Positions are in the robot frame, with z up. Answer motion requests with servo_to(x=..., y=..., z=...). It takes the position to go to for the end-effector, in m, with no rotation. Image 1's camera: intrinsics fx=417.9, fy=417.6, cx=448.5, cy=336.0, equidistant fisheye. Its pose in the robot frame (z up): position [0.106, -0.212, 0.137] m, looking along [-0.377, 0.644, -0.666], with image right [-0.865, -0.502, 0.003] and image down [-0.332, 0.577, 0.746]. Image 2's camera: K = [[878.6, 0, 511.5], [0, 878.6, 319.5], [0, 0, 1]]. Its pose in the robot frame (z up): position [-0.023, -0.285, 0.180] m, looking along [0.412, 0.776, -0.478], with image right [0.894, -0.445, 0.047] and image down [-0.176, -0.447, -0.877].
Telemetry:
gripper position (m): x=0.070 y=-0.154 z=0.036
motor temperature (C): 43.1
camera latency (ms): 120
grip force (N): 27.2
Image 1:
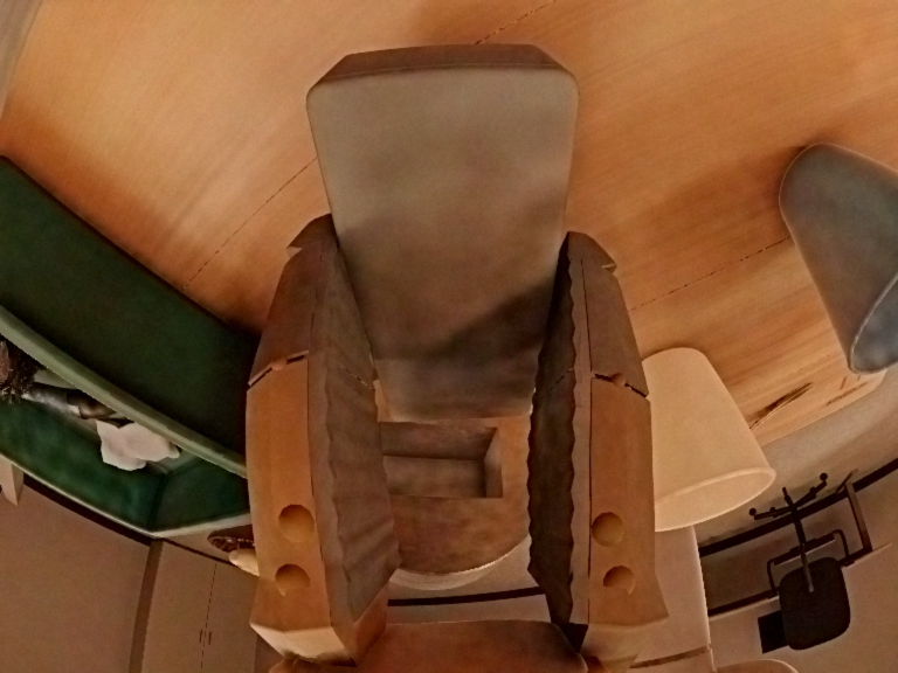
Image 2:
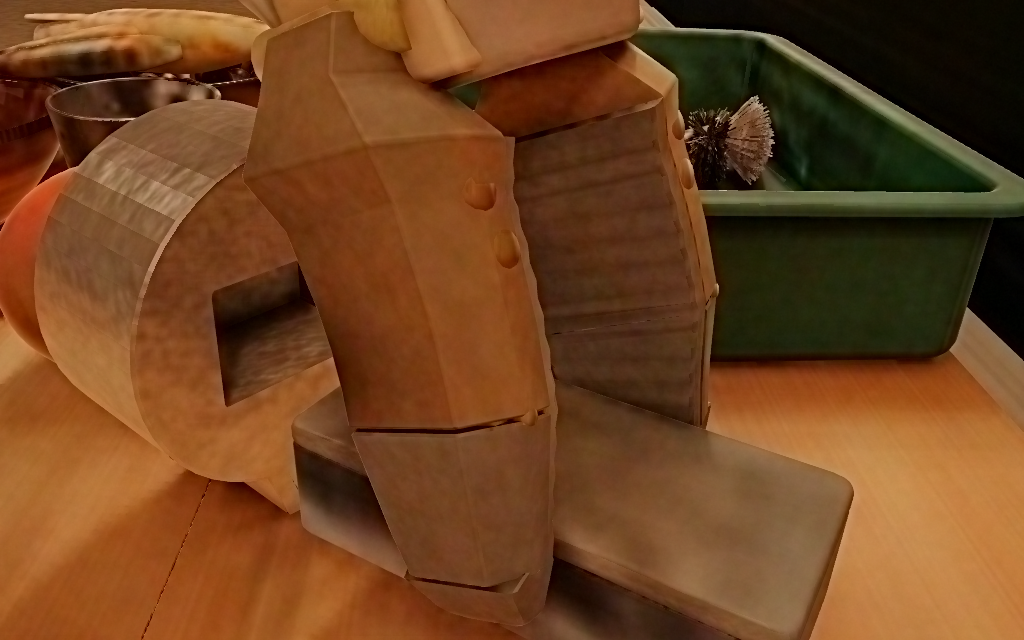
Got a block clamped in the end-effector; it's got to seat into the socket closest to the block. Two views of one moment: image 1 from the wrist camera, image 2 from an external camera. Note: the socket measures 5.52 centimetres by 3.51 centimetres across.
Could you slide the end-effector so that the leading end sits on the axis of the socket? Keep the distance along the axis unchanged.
servo_to(x=0.075, y=-0.152, z=0.056)
